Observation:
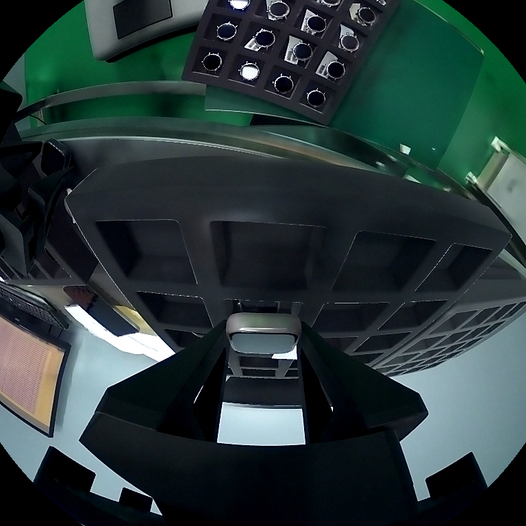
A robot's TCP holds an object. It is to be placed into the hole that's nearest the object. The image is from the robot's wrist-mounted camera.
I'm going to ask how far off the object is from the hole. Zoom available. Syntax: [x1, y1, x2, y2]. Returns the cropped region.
[160, 140, 390, 370]
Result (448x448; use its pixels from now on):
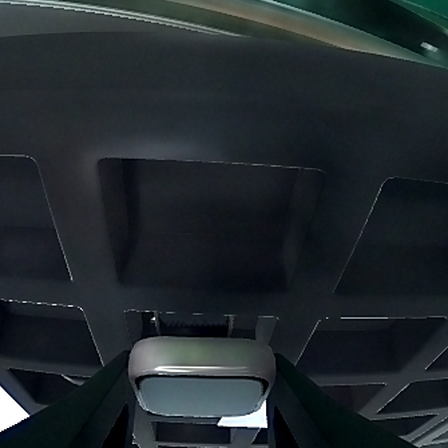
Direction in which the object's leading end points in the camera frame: [0.02, -0.79, 0.61]

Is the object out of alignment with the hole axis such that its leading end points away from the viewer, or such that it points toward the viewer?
Toward

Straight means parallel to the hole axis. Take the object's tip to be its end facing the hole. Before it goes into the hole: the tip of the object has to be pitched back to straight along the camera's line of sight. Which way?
Away from the lens

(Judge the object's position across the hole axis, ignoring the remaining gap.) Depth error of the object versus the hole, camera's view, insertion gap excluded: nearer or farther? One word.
farther
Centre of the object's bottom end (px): (201, 362)
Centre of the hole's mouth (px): (207, 238)
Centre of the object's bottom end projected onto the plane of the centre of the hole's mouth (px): (204, 268)
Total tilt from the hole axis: 4 deg
